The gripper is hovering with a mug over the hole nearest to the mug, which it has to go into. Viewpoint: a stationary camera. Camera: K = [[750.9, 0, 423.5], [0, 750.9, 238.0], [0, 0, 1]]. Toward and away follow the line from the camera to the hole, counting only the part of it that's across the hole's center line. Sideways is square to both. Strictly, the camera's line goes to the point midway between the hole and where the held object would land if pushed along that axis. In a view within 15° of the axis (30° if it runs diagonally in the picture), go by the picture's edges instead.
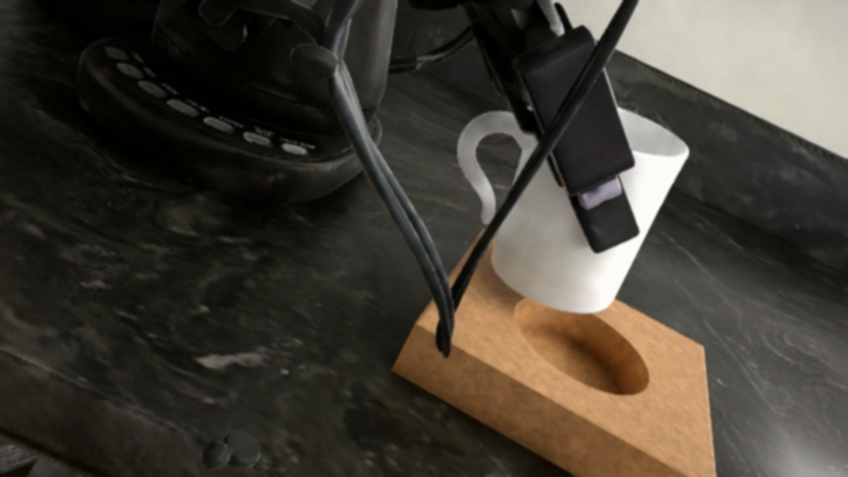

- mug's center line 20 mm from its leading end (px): [564, 244]
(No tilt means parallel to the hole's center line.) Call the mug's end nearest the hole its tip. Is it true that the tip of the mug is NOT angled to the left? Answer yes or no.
yes
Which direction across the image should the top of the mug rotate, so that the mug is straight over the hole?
Right
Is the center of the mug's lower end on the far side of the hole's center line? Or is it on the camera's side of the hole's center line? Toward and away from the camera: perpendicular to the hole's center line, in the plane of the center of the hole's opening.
far side
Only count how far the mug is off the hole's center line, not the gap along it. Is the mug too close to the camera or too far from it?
Too far
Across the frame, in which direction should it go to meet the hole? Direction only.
right
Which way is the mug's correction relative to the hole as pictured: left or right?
Right
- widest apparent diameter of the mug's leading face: 127 px
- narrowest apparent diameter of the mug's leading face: 55 px
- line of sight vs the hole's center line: 64°
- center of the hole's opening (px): [581, 342]
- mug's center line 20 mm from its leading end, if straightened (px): [569, 246]
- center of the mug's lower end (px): [551, 278]
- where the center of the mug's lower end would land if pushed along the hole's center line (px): [541, 294]
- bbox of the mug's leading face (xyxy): [490, 246, 611, 315]
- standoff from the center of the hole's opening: 11 mm
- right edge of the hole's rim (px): [648, 383]
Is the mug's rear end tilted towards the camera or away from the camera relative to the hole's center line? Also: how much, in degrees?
4° towards
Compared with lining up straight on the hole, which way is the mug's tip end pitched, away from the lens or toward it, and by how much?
Away from the lens, 4°
